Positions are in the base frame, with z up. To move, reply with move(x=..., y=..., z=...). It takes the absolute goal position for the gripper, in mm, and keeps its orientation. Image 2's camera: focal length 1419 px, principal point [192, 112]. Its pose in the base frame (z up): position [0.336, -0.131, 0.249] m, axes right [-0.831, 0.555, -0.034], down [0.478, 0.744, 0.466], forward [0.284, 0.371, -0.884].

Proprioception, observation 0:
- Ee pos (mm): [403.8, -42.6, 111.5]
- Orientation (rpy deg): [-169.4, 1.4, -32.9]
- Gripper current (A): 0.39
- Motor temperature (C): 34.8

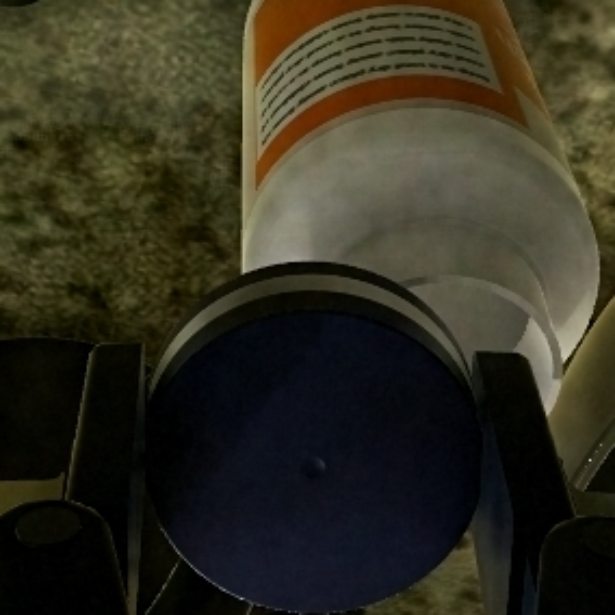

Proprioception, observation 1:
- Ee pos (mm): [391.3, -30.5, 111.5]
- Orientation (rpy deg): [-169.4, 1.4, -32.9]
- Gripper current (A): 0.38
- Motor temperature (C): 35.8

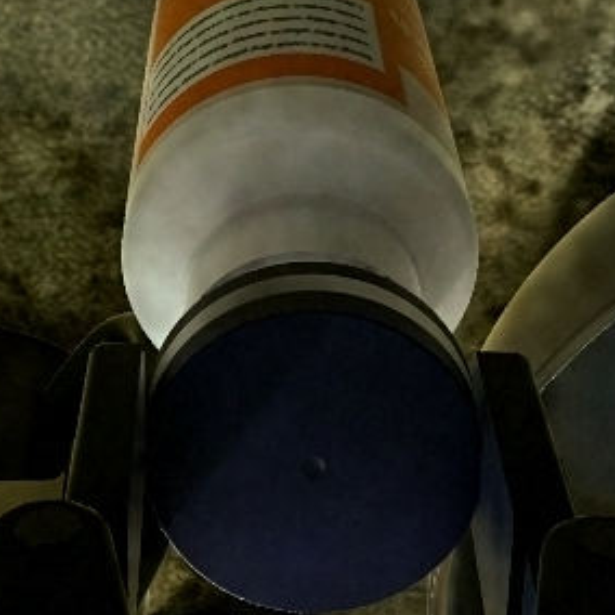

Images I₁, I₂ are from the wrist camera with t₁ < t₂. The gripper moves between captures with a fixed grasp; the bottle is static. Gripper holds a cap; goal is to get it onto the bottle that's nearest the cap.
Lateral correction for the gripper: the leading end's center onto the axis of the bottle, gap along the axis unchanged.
move(x=390.4, y=-32.7, z=111.5)
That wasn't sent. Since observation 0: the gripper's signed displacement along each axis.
[-12.5, 12.1, 0.0]
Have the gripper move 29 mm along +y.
move(x=391.3, y=-1.5, z=111.5)
